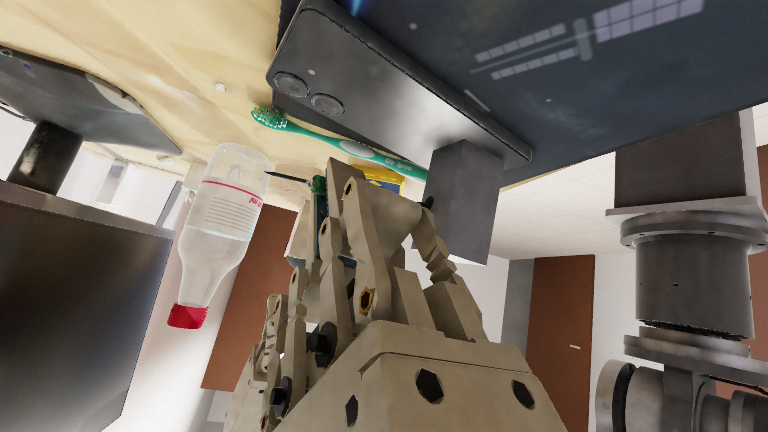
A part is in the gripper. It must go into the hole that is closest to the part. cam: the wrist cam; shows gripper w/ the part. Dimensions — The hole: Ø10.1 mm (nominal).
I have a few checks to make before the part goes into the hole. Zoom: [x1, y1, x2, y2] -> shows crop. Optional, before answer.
[370, 140, 470, 240]
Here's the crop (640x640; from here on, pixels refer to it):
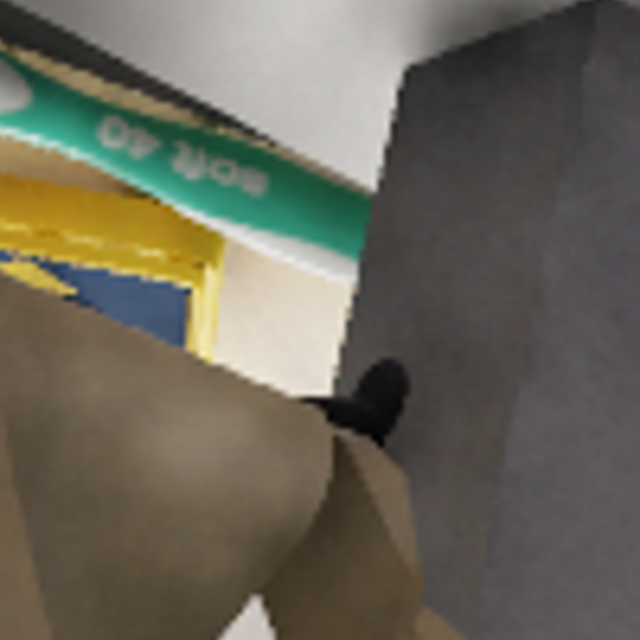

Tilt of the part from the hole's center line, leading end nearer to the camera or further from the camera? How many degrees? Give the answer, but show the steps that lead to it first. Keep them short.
If it were straight, the part would be seen about 56° from end-on
It's seen about 44° from end-on
Its rear end leans 56 - 44 = 12° nearer to the camera, so its leading end points further from the camera
Answer: 12° further

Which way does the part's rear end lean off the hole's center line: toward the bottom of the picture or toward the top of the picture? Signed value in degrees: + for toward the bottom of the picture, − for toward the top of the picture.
6

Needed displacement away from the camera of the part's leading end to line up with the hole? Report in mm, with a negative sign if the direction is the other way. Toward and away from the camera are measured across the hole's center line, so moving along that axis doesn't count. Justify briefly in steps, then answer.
Leading end at (357, 444), hole at (376, 402)
Gap along the axis ≈ 2.4 mm
Pushed straight in, it lands at (374, 451)
Its miss has a component of 16.5 px nearer to the camera
Scale that way ≈ 5.25 px/mm
Offset = 16.5 / 5.25 = 3.1 mm
Answer: 3.1

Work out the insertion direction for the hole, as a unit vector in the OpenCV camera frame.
[0.84, 0.30, 0.45]

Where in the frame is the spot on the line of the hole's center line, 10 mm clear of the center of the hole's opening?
(303, 372)

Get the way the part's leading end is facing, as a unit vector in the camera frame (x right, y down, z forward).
[0.76, 0.14, 0.63]
